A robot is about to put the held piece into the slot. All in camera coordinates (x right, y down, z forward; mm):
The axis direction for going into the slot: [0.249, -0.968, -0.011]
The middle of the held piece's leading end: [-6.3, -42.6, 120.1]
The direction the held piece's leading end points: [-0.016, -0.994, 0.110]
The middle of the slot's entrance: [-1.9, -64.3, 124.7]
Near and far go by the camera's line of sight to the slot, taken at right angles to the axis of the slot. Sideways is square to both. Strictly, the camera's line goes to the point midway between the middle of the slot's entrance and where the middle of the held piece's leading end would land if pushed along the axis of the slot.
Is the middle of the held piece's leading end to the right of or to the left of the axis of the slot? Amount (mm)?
0.5 mm right
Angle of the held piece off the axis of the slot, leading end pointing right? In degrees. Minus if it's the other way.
-14
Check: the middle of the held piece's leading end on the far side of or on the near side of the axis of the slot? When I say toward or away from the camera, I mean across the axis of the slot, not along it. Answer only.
near side
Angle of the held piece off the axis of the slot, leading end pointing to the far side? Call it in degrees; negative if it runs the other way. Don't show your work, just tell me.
9
